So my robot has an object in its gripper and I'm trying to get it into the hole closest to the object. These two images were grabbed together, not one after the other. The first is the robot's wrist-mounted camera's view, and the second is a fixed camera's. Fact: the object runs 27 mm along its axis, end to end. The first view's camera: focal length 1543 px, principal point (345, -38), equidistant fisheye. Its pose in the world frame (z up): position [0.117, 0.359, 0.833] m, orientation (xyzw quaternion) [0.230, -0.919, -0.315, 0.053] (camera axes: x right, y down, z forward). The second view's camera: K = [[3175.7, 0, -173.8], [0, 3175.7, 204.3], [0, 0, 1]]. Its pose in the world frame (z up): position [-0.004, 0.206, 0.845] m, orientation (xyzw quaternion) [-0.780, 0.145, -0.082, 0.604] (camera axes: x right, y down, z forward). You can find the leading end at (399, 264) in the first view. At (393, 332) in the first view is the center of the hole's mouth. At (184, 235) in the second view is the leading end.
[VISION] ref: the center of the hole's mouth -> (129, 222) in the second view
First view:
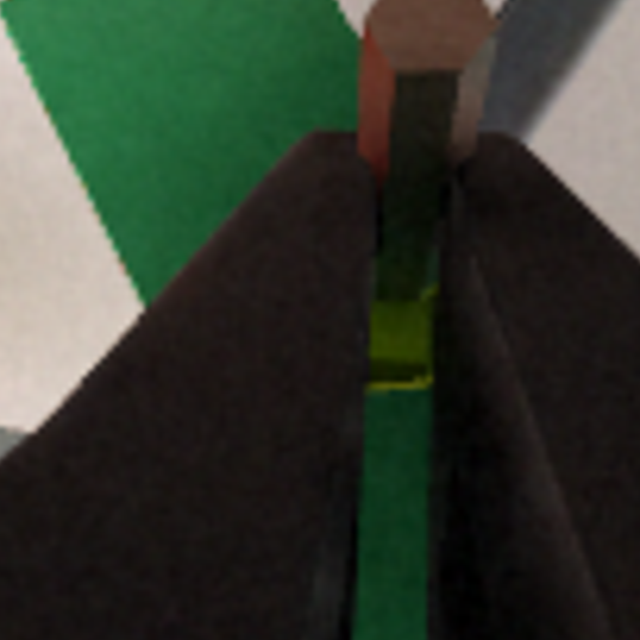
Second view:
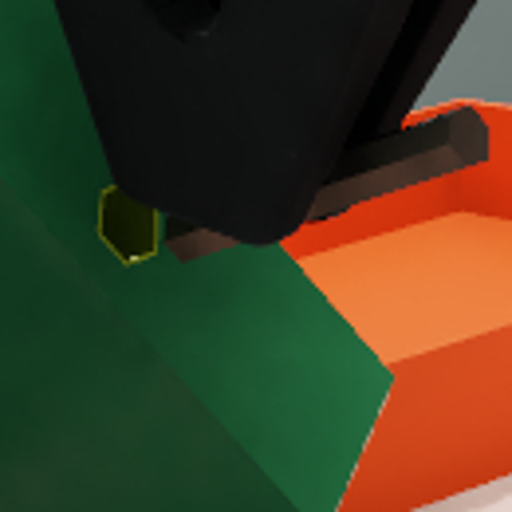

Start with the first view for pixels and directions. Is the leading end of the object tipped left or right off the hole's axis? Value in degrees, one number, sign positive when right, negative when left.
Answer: -1.9

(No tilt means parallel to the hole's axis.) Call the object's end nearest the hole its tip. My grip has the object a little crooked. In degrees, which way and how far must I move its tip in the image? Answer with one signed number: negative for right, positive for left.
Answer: -1.9°

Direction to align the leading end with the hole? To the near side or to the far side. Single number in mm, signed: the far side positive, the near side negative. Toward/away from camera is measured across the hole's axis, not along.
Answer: -2.2

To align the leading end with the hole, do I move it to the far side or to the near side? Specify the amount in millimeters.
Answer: Near side, 2.2 mm
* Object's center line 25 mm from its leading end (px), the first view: (430, 42)
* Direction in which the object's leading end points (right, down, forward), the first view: [-0.01, 0.49, 0.87]
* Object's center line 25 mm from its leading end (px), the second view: (447, 145)
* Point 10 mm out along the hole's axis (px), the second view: (228, 187)
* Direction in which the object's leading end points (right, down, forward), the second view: [-0.62, 0.25, 0.74]
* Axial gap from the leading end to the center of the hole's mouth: 4.7 mm
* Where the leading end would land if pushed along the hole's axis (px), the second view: (138, 251)
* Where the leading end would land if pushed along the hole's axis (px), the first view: (398, 292)
